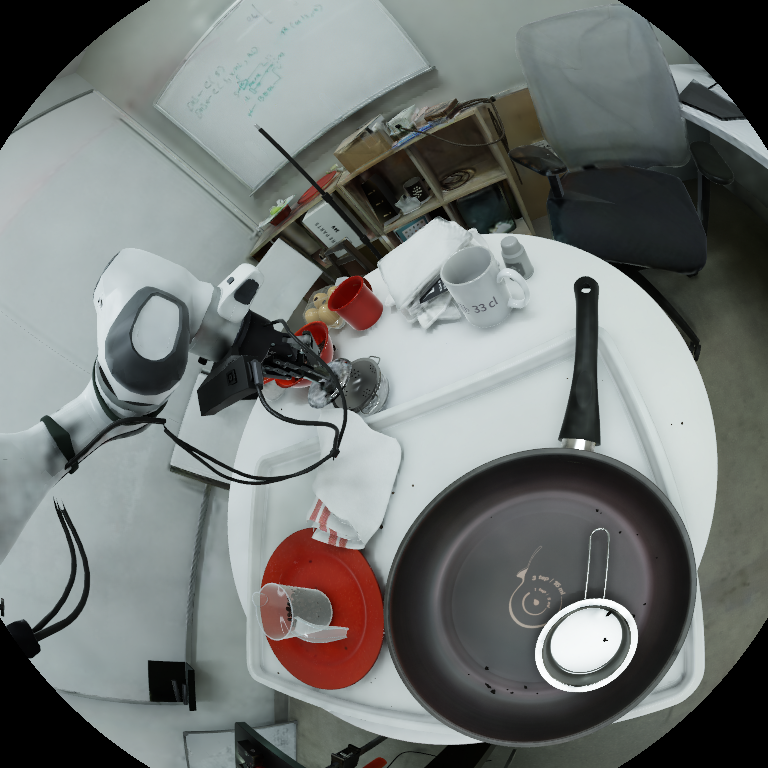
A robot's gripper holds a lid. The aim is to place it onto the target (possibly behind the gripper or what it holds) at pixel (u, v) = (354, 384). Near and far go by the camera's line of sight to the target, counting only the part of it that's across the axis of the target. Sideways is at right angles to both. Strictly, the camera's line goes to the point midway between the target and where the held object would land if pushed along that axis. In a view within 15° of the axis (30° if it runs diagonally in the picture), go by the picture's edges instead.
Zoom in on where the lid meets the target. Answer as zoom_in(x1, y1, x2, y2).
zoom_in(280, 340, 410, 470)
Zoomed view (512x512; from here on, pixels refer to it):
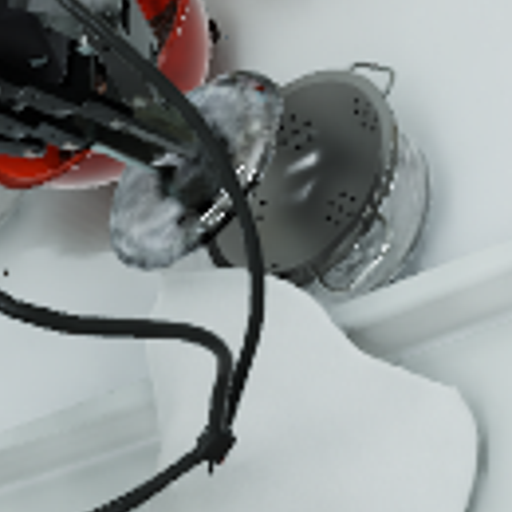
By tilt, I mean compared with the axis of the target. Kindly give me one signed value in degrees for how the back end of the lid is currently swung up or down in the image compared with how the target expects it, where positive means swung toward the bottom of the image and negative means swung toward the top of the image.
-3.1°
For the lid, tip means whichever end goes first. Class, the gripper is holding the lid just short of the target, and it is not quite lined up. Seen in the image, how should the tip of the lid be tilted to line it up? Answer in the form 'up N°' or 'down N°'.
up 3.1°
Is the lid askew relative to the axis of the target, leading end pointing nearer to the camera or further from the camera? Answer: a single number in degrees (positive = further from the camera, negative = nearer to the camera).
-5.8
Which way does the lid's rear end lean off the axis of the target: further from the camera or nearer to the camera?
further
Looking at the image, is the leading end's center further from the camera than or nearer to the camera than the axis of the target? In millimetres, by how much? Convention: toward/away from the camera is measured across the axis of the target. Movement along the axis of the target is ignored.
Unclear from this view: somewhere between 12.0 mm further and 24.0 mm further. I'd look again from closer, or from another side.
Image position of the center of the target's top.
(291,173)
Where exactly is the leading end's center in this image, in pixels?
(193,168)
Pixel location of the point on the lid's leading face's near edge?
(243,206)
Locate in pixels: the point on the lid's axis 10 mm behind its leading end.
(176,155)
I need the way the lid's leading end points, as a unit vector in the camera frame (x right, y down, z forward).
[0.59, 0.54, 0.61]
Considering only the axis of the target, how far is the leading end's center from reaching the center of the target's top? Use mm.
26.4 mm
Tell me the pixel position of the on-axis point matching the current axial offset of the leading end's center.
(250,142)
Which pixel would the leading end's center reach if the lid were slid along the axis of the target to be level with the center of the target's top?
(235,197)
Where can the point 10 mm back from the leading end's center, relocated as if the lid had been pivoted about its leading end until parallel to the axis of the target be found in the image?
(176,157)
